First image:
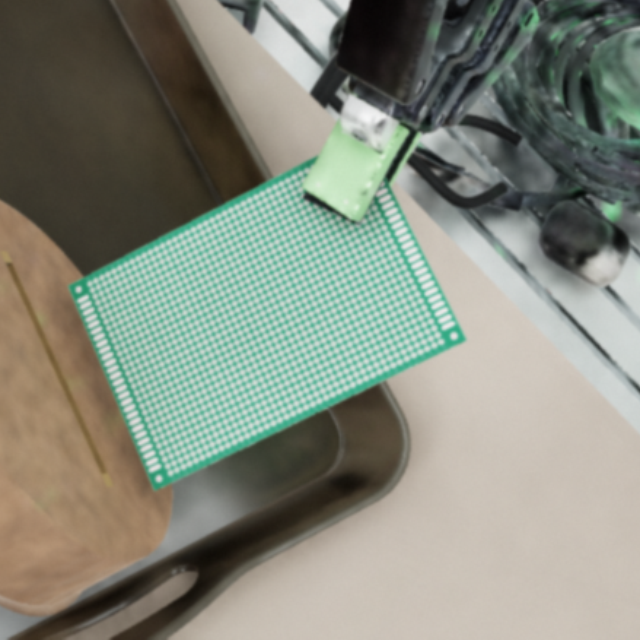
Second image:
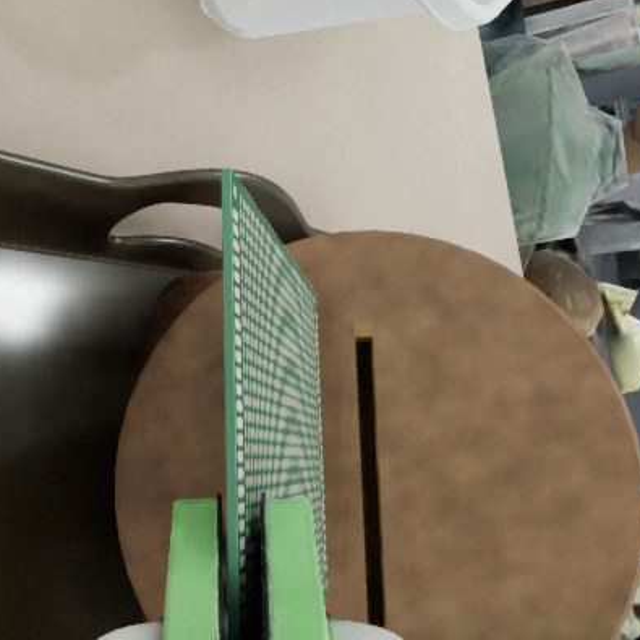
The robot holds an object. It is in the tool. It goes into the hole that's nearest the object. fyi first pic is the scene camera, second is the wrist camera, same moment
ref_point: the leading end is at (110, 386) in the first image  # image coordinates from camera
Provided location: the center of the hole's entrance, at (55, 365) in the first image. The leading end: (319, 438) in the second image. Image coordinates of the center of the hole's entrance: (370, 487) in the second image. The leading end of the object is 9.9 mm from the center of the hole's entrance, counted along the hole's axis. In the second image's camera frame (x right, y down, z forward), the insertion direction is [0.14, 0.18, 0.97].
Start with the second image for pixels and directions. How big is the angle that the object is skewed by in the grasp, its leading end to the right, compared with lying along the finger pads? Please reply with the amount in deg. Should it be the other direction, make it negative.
10
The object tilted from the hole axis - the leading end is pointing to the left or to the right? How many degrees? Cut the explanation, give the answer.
right, 5 degrees
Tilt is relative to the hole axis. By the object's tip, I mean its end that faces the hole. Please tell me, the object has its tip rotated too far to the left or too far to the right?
Too far to the right.
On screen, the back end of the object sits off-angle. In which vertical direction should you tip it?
Down
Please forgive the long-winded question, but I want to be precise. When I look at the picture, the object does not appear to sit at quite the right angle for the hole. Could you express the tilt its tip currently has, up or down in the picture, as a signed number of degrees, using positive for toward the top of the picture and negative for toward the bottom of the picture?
-2°
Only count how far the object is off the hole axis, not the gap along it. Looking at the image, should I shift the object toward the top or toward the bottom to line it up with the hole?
Shift it toward the bottom of the image.
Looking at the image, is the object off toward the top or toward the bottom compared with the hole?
It's off toward the top of the image.
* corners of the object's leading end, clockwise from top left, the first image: (67, 286), (69, 286), (155, 490), (154, 490)
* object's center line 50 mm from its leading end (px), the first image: (233, 324)
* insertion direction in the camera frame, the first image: [-0.83, 0.50, 0.26]
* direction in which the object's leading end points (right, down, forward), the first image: [-0.87, 0.45, 0.18]
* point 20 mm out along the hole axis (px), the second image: (373, 492)
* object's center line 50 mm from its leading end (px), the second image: (294, 434)
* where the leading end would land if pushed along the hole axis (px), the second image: (319, 438)
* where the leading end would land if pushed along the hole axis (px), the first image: (88, 399)
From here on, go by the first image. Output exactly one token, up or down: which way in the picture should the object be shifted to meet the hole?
up
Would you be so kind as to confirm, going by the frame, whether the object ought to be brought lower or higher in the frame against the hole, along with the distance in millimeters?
Higher, 16 mm
